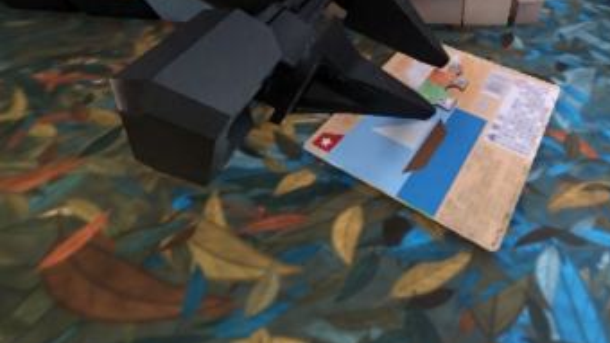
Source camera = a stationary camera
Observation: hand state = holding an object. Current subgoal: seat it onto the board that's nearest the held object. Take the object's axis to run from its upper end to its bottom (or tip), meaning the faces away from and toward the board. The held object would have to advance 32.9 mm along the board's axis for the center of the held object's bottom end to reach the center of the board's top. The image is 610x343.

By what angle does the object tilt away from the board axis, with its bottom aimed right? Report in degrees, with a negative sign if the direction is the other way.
2.0

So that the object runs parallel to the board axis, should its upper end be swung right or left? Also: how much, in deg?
2.0° right

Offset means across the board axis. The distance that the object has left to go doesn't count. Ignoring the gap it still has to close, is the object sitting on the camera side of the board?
Yes

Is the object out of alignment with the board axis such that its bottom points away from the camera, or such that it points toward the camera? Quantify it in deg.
0.5° toward

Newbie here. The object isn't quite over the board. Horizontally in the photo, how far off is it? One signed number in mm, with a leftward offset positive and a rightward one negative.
+2.4 mm

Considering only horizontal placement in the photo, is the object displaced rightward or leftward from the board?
It's displaced leftward.
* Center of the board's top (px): x=444, y=113
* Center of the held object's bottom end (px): x=441, y=90
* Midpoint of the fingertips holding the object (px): x=439, y=86
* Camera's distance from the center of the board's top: 22.0 cm
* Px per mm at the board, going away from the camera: 1.0
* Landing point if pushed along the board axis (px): x=441, y=120
